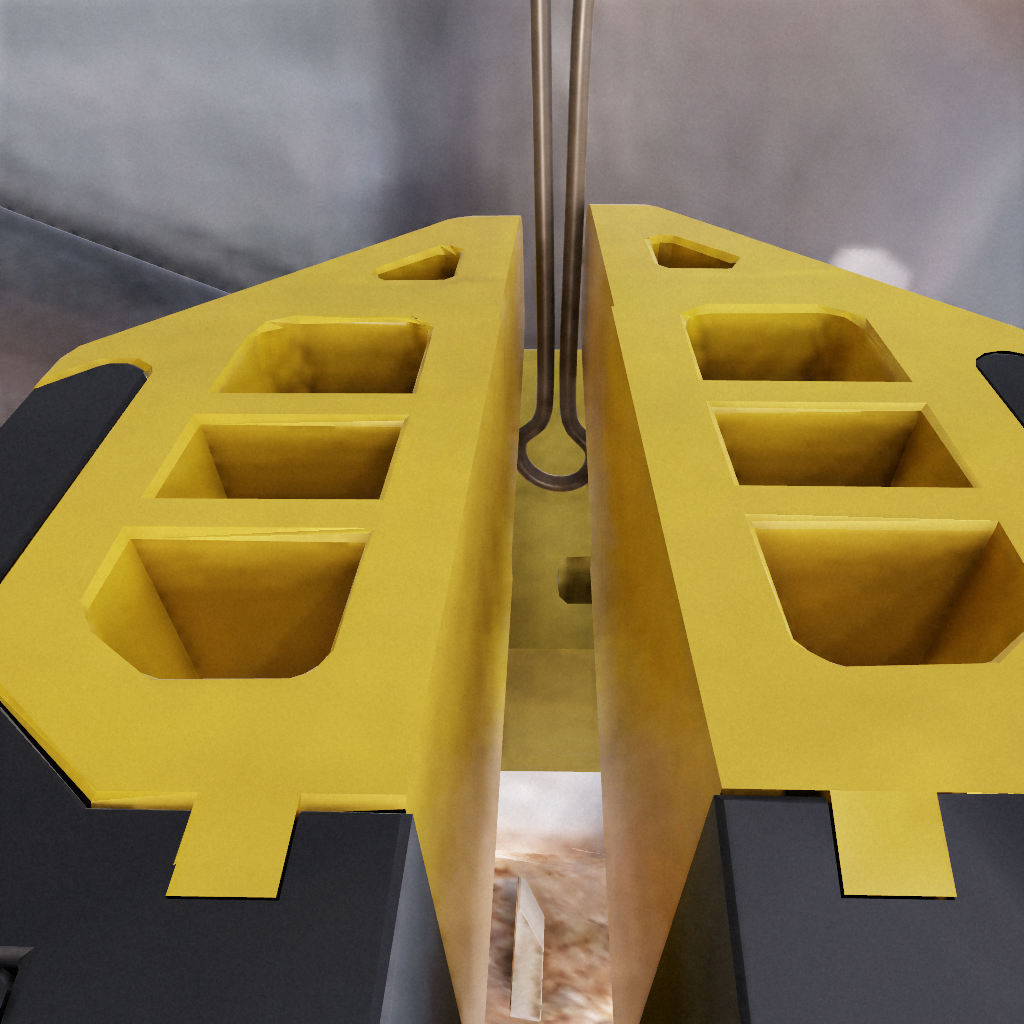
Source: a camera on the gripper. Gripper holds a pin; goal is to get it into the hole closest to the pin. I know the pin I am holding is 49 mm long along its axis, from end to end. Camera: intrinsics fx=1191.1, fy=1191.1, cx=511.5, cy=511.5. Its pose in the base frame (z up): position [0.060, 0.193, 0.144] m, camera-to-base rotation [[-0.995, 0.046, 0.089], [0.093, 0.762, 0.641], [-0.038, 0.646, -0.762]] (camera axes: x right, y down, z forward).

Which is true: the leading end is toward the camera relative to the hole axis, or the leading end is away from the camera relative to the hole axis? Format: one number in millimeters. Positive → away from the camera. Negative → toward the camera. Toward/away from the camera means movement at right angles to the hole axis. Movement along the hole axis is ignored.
0.4
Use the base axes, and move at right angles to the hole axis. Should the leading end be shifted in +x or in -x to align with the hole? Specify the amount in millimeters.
-x, 6.5 mm
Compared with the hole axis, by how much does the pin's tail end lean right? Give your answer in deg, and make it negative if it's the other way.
-1
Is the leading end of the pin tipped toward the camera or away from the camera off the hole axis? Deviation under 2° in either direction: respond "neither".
Toward
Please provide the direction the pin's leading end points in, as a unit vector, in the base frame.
[0.08, 1.00, 0.00]
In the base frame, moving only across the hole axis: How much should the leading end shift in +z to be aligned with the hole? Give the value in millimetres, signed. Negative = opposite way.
0.7
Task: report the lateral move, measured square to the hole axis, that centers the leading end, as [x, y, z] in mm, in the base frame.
[-6.5, 0.8, 0.7]
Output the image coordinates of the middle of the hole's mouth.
[617, 578]
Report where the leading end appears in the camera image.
[555, 489]
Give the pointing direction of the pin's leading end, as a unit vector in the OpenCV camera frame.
[0.01, 0.76, 0.65]
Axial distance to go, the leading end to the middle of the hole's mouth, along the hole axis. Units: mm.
15.5 mm
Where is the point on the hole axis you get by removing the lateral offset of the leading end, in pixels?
[626, 498]
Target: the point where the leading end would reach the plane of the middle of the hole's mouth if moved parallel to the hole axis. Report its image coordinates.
[553, 571]
